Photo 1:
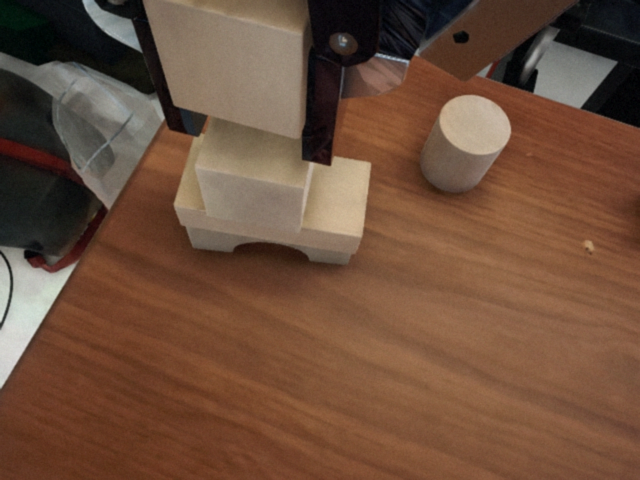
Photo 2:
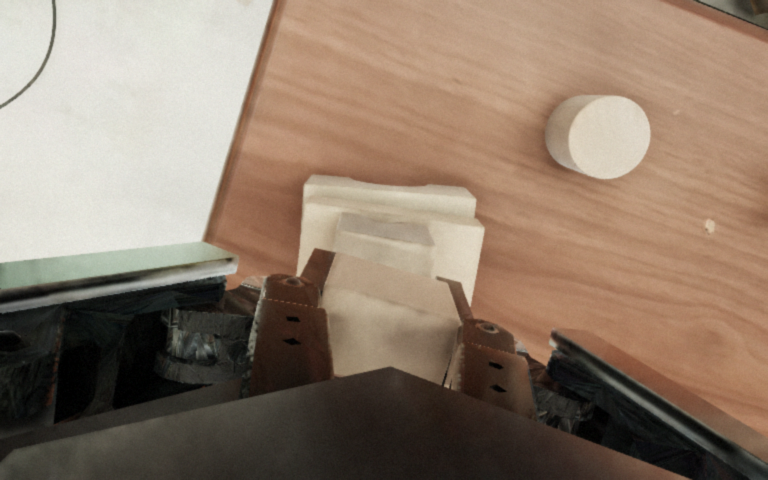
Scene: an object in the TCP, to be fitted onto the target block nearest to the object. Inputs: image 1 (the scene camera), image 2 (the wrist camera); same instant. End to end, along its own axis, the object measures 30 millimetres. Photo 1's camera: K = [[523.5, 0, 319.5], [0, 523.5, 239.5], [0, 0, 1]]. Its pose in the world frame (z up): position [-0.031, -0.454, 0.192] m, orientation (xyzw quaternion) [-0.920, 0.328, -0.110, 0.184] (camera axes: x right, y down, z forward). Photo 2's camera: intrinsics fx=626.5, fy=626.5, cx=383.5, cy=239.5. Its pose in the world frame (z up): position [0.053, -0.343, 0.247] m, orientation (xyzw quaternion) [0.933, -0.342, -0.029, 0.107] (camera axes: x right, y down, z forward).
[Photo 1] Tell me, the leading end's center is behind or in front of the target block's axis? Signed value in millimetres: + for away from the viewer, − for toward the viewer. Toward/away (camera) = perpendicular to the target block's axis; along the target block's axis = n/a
-1.5

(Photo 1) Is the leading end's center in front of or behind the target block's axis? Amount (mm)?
in front, 1.5 mm

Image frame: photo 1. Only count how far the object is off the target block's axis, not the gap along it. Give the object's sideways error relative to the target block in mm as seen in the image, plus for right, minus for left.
-0.6 mm

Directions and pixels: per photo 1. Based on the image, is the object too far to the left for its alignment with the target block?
Yes

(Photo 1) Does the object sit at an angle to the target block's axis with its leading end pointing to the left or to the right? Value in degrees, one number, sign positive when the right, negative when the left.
1

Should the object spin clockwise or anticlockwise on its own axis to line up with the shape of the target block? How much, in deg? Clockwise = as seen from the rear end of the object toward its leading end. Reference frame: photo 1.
anticlockwise, 6 degrees

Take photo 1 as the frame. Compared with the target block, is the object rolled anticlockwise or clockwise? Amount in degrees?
clockwise, 6 degrees

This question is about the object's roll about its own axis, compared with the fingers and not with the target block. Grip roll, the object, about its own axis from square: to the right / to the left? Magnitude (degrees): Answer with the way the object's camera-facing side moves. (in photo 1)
left, 3 degrees
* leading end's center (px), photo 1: x=256, y=76
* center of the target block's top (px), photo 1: x=261, y=132
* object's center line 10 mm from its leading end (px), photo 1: x=254, y=42
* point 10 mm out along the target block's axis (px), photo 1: x=260, y=108
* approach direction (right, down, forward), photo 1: [-0.08, 0.41, 0.91]
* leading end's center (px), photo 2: x=377, y=319
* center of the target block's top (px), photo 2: x=378, y=286
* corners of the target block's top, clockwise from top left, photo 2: x=335, y=228, x=438, y=246, x=419, y=341, x=319, y=326
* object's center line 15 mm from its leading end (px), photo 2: x=376, y=340
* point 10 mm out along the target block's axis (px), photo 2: x=378, y=297
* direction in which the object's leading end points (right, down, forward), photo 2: [0.00, -0.20, 0.98]
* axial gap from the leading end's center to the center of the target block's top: 23.4 mm
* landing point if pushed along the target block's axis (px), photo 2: x=376, y=291
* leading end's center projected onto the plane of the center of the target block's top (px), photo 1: x=259, y=136

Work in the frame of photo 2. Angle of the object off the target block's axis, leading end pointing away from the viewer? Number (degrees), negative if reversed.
1
